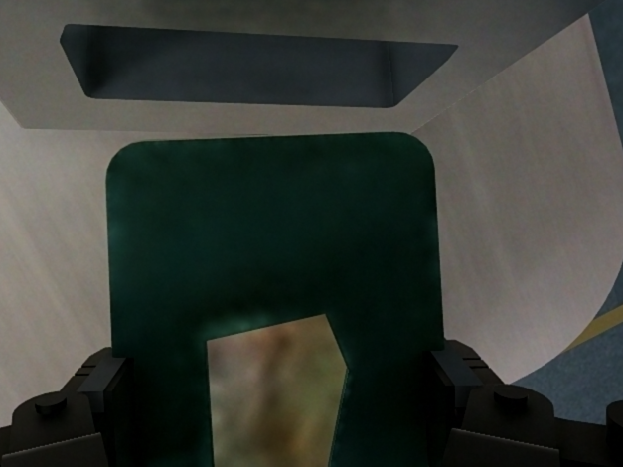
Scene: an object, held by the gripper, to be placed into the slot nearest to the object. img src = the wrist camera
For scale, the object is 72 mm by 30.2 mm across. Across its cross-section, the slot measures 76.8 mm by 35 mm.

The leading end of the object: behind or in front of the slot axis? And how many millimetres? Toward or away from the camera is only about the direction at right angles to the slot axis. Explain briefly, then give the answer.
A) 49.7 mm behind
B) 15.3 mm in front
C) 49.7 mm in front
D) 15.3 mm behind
Leading end at [265, 138], slot at [257, 74]
Gap along the axis ≈ 9.7 mm
Pushed straight in, it lands at [264, 100]
Its miss has a component of 26.2 px away from the viewer
Scale that way ≈ 1.71 px/mm
Offset = 26.2 / 1.71 = 15.3 mm
So: D
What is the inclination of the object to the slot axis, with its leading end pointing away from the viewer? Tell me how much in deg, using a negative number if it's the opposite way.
-10
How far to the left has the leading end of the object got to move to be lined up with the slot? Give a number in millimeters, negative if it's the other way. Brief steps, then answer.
Leading end at [265, 138], slot at [257, 74]
Gap along the axis ≈ 9.7 mm
Pushed straight in, it lands at [264, 100]
Its miss has a component of 6.2 px to the right
Scale that way ≈ 4.42 px/mm
Offset = 6.2 / 4.42 = 1.4 mm
So: 1.4
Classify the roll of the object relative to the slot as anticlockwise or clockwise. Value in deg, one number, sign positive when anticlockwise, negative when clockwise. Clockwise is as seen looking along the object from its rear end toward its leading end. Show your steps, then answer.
Across its leading end, its midline runs from [134, 145] to [399, 132]
Matched to the slot, that would run from [129, 141] to [390, 136]
So it's rolled about 13° anticlockwise
So: 13
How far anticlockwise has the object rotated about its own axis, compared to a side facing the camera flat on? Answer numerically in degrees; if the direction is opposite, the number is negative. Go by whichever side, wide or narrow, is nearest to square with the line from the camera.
1
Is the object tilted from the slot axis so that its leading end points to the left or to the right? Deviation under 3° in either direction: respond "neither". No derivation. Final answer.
neither
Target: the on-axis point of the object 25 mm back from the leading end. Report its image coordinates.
[270, 245]
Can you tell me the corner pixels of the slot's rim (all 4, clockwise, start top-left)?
[53, 22], [467, 45], [392, 108], [81, 98]
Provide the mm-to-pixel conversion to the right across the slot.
4.7
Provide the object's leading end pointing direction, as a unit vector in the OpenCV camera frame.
[-0.04, -1.00, 0.05]
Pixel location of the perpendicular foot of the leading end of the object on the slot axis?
[258, 117]
